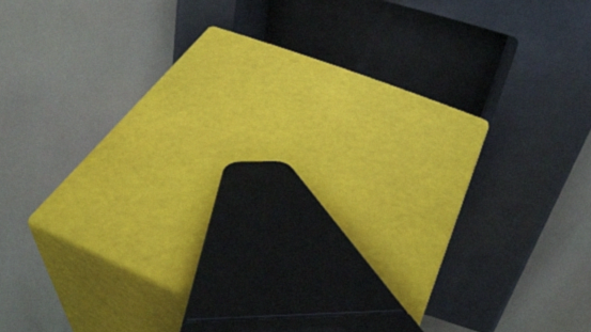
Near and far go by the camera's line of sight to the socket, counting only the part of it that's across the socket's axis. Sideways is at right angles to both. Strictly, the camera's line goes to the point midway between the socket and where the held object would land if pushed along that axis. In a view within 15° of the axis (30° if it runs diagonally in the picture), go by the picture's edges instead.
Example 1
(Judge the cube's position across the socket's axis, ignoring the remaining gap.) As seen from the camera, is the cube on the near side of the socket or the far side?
far
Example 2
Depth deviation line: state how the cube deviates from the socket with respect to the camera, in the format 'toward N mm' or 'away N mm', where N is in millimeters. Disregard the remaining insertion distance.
away 5 mm
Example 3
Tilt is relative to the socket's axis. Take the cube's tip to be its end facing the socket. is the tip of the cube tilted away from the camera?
no
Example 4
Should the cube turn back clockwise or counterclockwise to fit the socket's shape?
counterclockwise
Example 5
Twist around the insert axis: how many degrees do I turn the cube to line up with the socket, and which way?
2°, counterclockwise
